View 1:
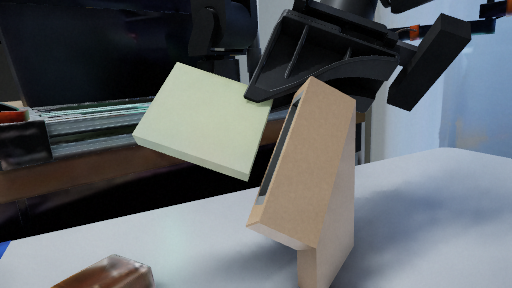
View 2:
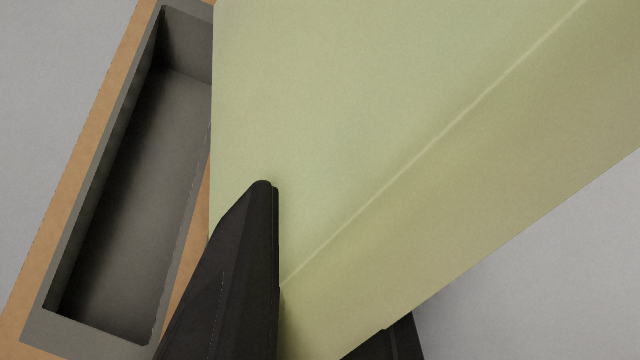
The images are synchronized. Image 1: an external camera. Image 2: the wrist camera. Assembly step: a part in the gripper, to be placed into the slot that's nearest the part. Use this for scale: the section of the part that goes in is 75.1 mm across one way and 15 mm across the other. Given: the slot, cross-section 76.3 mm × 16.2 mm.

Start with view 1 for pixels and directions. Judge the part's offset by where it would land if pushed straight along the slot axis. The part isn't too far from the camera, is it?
Yes, it is.

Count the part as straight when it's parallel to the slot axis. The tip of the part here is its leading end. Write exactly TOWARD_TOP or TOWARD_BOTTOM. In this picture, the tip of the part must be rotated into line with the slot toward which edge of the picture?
TOWARD_BOTTOM

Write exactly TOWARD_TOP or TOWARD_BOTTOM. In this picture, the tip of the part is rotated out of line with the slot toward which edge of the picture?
TOWARD_TOP

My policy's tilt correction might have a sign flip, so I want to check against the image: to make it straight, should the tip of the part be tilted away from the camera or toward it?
The tip should be tilted away from the camera.
